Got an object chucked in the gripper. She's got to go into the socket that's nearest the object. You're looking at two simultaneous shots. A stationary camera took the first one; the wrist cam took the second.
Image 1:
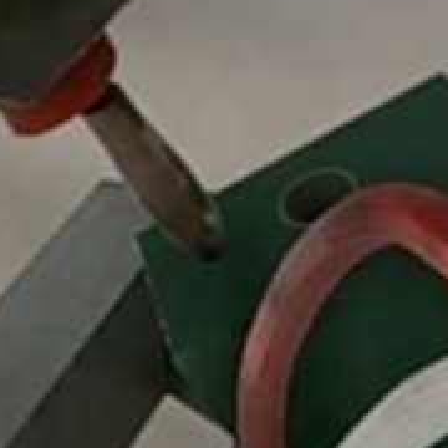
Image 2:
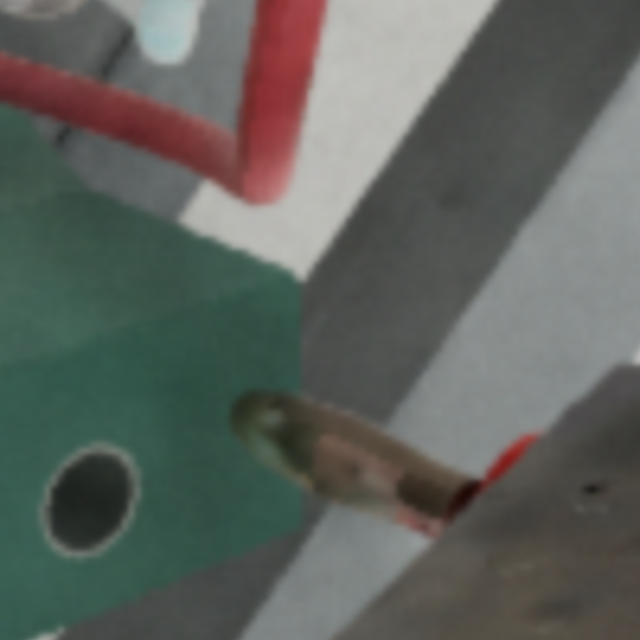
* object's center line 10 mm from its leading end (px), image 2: [392, 482]
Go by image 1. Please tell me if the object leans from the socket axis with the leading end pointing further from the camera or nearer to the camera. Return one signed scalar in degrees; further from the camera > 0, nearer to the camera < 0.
0
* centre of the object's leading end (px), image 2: [247, 414]
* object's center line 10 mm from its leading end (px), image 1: [137, 145]
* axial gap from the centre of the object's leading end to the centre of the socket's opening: 2 mm
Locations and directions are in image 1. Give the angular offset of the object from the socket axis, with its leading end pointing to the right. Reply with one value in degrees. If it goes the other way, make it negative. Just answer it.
-1
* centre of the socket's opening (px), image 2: [90, 501]
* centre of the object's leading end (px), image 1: [211, 249]
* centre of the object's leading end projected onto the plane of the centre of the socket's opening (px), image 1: [229, 273]
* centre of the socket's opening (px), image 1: [317, 197]
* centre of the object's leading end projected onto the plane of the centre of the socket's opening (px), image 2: [214, 399]
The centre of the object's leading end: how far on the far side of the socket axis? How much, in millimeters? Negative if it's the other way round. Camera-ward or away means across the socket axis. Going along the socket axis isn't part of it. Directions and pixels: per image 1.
-2
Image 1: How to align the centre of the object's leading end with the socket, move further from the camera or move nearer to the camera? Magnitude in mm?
2 mm further
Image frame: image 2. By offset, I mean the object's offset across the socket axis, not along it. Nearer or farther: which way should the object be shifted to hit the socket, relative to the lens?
Nearer
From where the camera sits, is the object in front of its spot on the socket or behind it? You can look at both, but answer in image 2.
behind
